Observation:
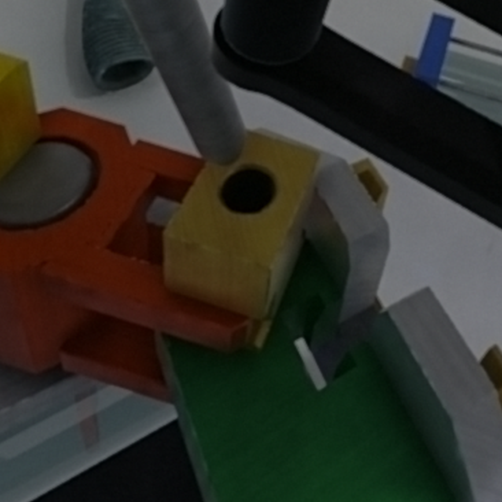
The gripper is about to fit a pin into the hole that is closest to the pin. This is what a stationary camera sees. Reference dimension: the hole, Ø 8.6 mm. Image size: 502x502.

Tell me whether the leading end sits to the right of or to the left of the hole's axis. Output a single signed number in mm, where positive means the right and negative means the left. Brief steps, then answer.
Leading end at (227, 152), hole at (249, 189)
Gap along the axis ≈ 7.6 mm
Pushed straight in, it lands at (226, 181)
Its miss has a component of 23.6 px to the left
Scale that way ≈ 6.07 px/mm
Offset = 23.6 / 6.07 = 3.9 mm
Final answer: -3.9
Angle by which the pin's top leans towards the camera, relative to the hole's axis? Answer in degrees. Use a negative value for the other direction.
7
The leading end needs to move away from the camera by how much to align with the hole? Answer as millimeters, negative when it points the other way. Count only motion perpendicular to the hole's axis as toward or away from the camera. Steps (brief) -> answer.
Leading end at (227, 152), hole at (249, 189)
Gap along the axis ≈ 7.6 mm
Pushed straight in, it lands at (226, 181)
Its miss has a component of 8.5 px further from the camera
Scale that way ≈ 5.0 px/mm
Offset = 8.5 / 5.0 = 1.7 mm
Final answer: -1.7
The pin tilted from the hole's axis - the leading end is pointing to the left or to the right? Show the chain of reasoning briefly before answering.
Leading end at (227, 152)
30 mm back along its center line: (175, 33)
If it were straight, that would be at (232, 10)
The difference has a component of 54.1 px to the left
At about 7.8 px/mm, that's 54.1 / 7.8 = 6.9 mm
Its top leans asin(6.9 / 30) = 13° that way, so its leading end points to the right
Final answer: right
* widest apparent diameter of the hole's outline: 54 px
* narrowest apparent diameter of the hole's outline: 44 px
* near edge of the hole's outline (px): (248, 212)
